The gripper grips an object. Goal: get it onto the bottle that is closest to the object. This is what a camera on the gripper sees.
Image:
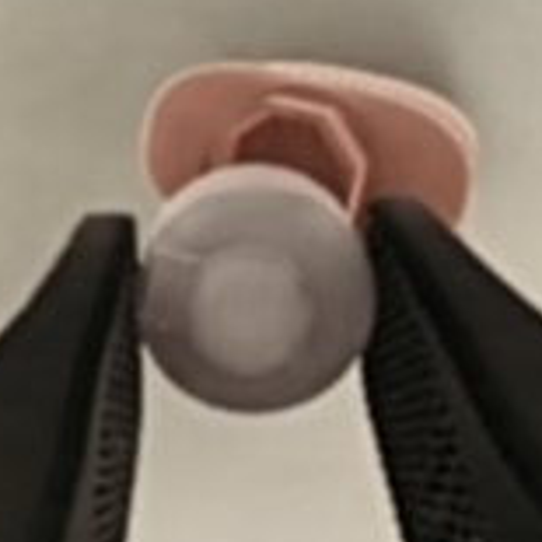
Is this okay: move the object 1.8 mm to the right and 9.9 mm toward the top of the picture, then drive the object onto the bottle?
Not yet. Tilt the object's rear end 12.5 degrees to the left and 5.2 degrees toward the top of the picture, pivoting on its leading end. Then make that move, and guide it straight on.
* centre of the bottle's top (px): [274, 181]
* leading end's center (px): [252, 269]
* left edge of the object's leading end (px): [143, 270]
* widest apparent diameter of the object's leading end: 217 px
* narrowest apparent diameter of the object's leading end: 206 px
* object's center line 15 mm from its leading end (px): [256, 308]
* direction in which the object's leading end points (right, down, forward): [0.05, -0.08, 1.00]
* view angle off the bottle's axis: 11.3 degrees

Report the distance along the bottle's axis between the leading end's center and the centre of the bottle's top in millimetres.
Hard to tell when looking along the axis: roughly 0 to 10 mm. A look from the side would help.
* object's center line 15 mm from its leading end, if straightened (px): [224, 295]
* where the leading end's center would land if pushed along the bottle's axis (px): [259, 262]
